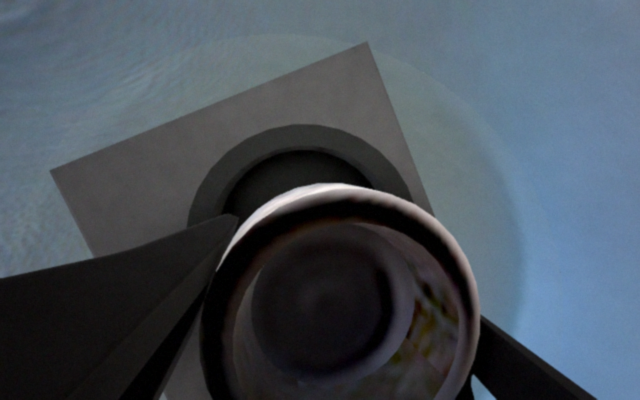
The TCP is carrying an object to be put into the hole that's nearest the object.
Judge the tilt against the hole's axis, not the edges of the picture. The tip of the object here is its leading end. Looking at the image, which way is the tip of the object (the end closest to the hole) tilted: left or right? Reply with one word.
left

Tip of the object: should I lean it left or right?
Right.

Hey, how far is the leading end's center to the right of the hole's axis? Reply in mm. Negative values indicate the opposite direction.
3.0

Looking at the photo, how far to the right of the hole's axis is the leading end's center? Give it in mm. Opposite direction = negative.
3.0

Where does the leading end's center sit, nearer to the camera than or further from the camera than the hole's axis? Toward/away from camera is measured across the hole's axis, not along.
Further
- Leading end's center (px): [330, 293]
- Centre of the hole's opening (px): [306, 242]
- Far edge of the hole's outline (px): [328, 332]
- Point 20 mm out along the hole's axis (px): [309, 261]
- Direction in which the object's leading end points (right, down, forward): [-0.15, -0.06, 0.99]
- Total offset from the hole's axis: 11.4 mm
